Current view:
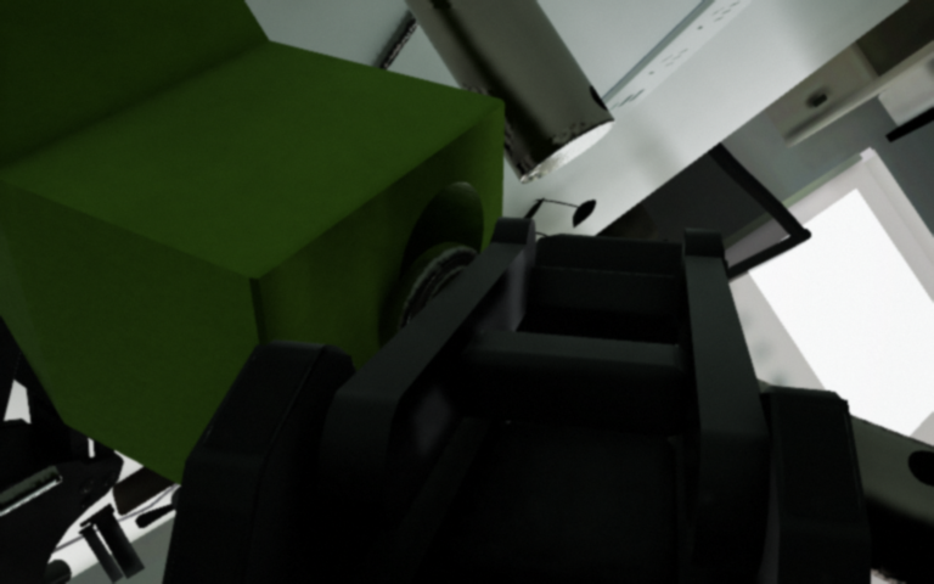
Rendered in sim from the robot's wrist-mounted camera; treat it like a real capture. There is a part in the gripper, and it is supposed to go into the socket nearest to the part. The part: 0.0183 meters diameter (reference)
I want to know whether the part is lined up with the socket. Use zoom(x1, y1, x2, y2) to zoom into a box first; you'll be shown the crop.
zoom(210, 70, 650, 510)
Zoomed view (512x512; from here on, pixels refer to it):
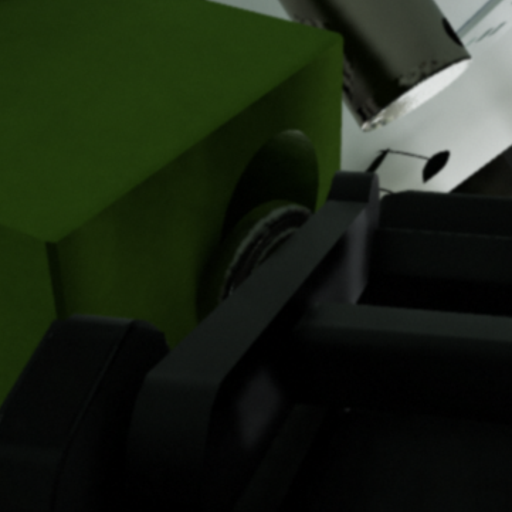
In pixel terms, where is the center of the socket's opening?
(271, 218)
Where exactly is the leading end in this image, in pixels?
(253, 279)
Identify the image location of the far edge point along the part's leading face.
(293, 292)
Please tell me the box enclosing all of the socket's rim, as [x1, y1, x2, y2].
[218, 130, 318, 305]
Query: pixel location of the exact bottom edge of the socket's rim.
(240, 304)
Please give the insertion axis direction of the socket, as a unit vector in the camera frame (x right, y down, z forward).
[-0.85, -0.30, 0.43]
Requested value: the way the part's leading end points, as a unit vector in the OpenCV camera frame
[-0.81, -0.32, 0.50]
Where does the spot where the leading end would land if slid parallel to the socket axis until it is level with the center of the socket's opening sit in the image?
(245, 277)
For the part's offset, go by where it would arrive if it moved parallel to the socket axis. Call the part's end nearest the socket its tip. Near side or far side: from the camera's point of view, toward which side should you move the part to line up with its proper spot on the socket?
Far side
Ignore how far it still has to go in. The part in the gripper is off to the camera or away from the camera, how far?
To the camera, 1.1 mm.
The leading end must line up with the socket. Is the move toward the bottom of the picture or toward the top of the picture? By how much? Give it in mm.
up, 6.8 mm
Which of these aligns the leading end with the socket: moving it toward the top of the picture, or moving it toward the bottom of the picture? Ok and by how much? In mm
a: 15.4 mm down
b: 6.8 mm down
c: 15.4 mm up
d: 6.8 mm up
d
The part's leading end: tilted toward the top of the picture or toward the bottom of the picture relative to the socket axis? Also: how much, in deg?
up, 2°
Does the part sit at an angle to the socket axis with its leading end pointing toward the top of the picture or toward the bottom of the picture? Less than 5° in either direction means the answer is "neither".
neither
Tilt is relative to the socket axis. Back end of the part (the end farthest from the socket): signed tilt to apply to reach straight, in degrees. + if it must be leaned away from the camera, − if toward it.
4°
